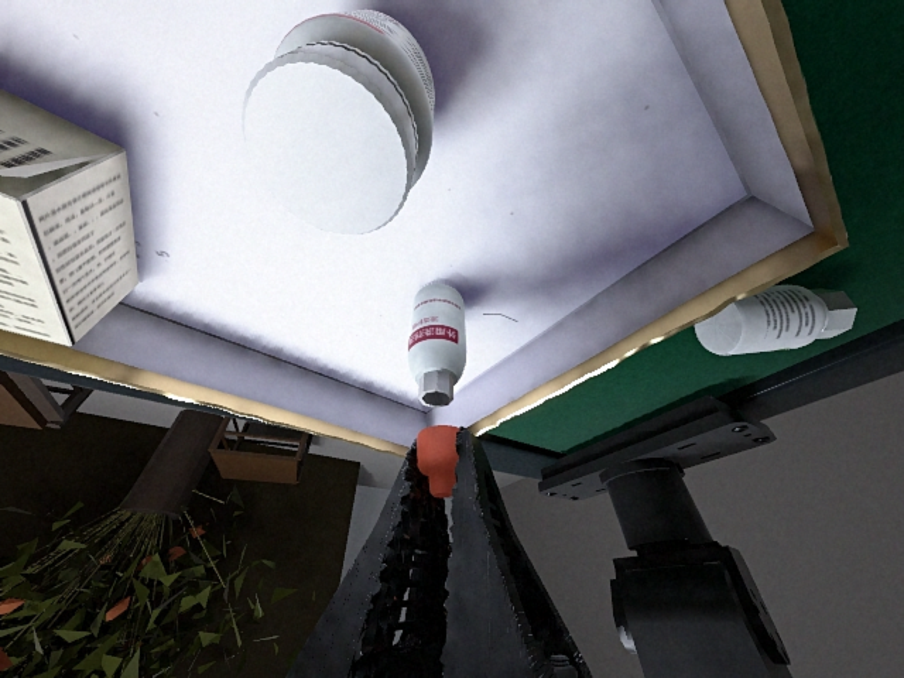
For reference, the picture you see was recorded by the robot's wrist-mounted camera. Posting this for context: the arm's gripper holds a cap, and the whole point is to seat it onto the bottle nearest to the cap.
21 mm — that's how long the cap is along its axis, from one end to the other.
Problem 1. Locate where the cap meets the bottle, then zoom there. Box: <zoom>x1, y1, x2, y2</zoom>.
<zoom>380, 390, 530, 540</zoom>
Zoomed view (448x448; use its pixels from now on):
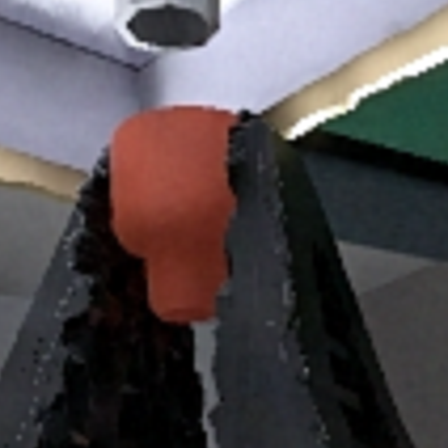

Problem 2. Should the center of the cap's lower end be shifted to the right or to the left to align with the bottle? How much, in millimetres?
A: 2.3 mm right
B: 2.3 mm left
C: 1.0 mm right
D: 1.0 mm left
B

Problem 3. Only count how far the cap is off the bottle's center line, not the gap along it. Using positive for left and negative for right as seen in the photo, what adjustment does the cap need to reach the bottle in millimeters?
+2.3 mm

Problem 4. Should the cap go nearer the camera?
Yes

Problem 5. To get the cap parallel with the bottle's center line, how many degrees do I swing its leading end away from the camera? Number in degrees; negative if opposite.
+1
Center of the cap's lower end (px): (185, 137)
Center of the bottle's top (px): (168, 27)
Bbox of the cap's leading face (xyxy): [111, 104, 258, 166]
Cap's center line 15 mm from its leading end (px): (187, 259)
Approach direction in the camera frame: [-0.03, -0.74, 0.67]
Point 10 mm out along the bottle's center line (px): (167, 96)
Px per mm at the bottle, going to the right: 7.4

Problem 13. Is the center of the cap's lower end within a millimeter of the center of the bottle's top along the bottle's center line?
No
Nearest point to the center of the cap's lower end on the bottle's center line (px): (167, 121)
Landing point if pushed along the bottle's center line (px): (184, 44)
